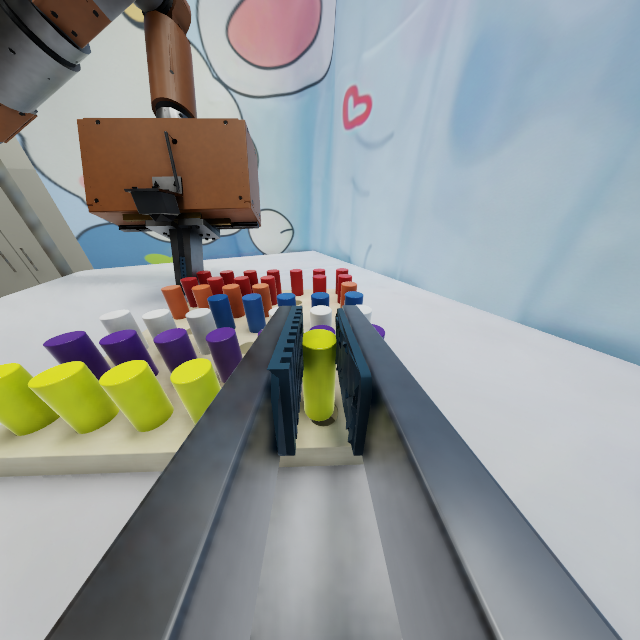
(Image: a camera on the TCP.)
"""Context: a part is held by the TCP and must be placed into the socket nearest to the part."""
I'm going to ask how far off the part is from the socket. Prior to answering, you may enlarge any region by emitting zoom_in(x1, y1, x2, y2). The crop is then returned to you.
zoom_in(230, 310, 380, 460)
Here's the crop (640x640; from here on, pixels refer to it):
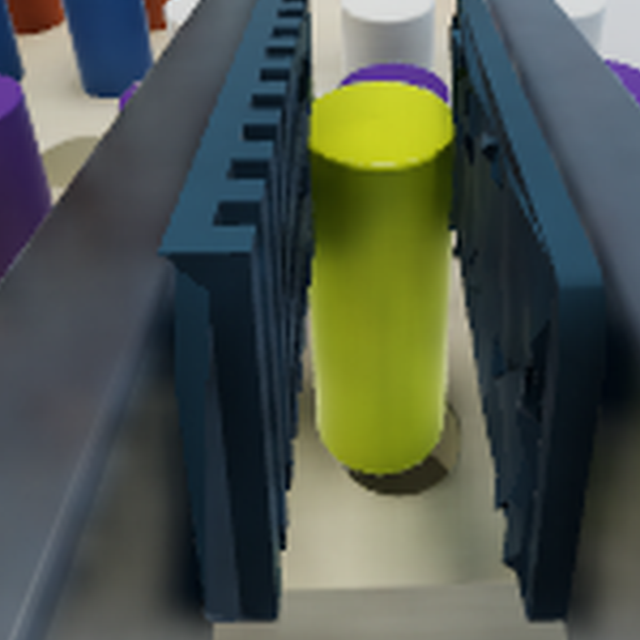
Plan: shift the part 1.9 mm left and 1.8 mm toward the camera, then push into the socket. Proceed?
No. That move goes the wrong way. Move the part 1.9 mm right and 1.8 mm toward the camera. Then guide it straight in.
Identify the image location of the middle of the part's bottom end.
(380, 417)
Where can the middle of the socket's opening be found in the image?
(397, 433)
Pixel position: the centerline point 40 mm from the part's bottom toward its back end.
(378, 121)
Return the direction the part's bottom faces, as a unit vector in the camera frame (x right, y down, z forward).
[0.00, 0.89, 0.46]
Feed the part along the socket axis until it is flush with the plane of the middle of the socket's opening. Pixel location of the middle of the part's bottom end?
(380, 420)
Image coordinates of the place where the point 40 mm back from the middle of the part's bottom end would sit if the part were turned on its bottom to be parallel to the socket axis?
(374, 126)
